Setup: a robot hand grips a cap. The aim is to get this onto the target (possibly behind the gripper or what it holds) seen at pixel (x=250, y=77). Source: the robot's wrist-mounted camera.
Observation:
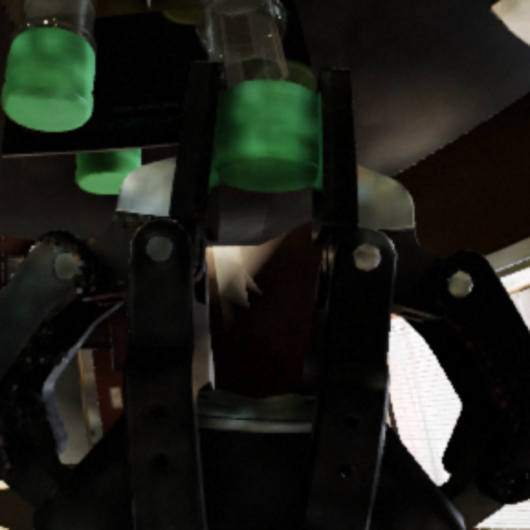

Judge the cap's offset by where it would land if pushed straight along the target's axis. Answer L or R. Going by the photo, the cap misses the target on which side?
R
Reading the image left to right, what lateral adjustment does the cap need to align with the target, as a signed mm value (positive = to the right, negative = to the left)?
-3.5 mm
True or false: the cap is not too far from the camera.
True
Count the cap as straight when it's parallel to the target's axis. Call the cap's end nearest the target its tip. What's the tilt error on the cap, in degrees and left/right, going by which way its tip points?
12° right
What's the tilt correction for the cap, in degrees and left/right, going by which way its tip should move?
12° left
